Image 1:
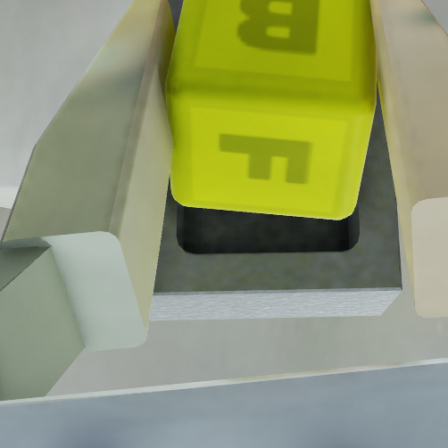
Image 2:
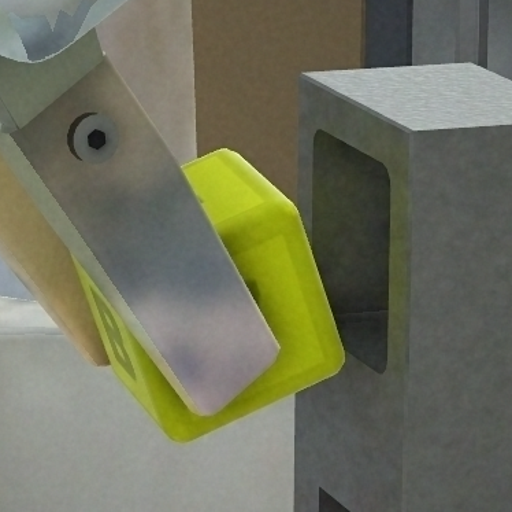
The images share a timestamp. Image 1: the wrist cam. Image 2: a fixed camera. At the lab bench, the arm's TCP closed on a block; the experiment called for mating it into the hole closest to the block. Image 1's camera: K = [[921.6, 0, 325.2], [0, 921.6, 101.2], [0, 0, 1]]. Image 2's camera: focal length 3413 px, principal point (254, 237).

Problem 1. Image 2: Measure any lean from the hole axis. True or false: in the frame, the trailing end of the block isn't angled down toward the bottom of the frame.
False

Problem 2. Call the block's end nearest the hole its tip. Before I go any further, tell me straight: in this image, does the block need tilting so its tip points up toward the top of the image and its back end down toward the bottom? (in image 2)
No

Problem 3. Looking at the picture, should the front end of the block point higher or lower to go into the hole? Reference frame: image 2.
lower

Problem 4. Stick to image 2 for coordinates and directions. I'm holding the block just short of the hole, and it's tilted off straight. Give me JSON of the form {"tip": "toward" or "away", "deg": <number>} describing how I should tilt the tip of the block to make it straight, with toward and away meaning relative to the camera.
{"tip": "away", "deg": 7}

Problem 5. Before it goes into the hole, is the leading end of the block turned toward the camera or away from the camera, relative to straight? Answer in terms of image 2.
toward
